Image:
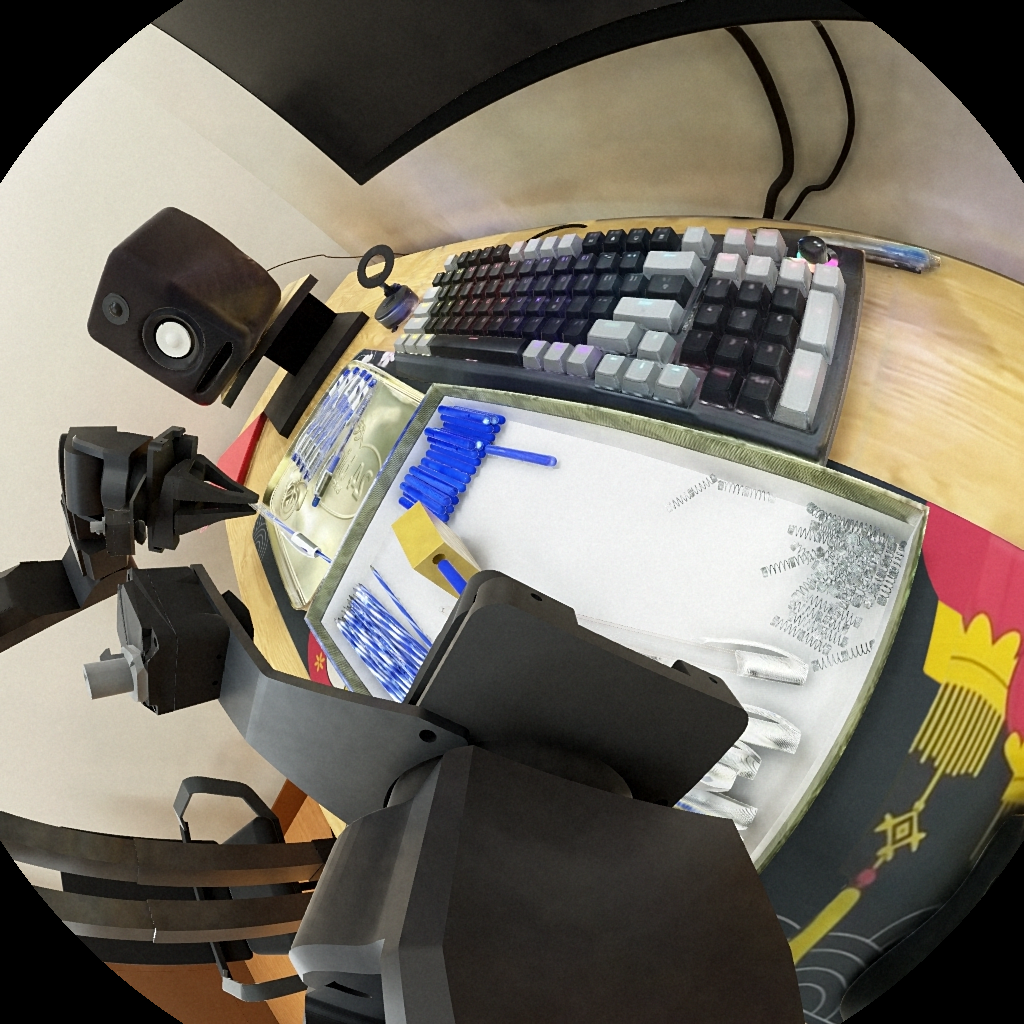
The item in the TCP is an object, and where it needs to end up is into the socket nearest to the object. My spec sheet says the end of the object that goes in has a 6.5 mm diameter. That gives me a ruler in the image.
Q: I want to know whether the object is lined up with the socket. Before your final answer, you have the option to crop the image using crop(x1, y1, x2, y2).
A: crop(400, 540, 500, 640)
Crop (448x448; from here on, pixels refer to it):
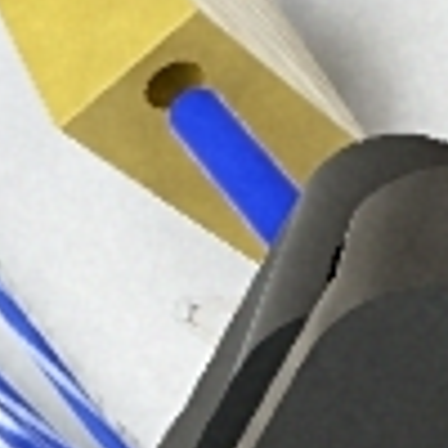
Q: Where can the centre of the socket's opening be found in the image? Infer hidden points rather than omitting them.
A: [174, 85]
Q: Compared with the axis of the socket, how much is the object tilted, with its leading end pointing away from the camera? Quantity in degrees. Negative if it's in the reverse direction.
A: 5
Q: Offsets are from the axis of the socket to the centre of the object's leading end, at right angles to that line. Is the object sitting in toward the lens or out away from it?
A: in
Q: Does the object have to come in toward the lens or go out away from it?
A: out
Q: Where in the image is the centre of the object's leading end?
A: [193, 111]
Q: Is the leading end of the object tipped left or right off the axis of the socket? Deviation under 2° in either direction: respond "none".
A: Left
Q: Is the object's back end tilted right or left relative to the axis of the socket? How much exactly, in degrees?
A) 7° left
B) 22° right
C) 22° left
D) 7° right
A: D
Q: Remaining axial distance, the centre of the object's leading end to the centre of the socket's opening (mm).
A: 6.2 mm
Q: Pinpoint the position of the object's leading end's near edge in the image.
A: [182, 92]
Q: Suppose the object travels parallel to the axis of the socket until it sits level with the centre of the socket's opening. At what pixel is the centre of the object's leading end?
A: [173, 75]
